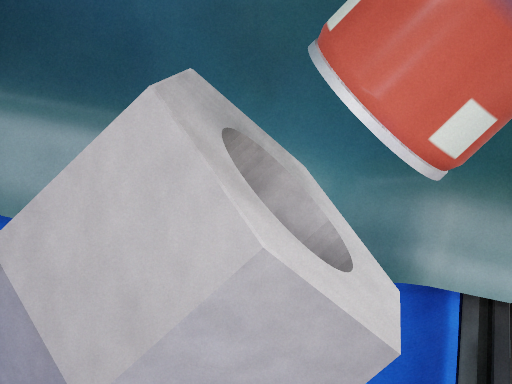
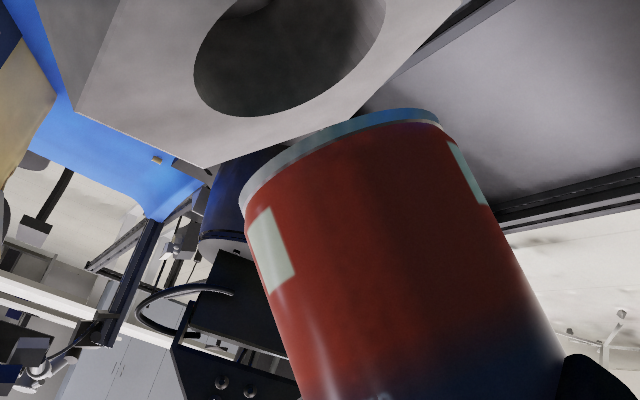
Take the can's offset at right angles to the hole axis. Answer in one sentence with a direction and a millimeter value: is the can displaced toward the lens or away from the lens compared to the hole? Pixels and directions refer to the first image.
It is displaced 3 mm toward the lens.
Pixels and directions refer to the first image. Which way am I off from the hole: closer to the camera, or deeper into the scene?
Closer to the camera.
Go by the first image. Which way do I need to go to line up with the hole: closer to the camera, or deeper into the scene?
Deeper into the scene.
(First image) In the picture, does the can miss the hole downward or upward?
It misses upward in the picture.
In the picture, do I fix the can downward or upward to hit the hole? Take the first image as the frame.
Fix it downward in the picture.
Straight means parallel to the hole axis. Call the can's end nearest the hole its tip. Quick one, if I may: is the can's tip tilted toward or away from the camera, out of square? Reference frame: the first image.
Away
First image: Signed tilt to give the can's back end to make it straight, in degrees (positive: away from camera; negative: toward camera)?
+4°
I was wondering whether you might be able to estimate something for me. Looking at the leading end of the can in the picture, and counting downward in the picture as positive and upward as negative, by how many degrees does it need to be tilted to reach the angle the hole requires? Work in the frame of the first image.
-2°
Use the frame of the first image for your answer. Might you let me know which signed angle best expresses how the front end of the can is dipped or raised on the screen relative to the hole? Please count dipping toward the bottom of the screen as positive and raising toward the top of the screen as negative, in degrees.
+2°
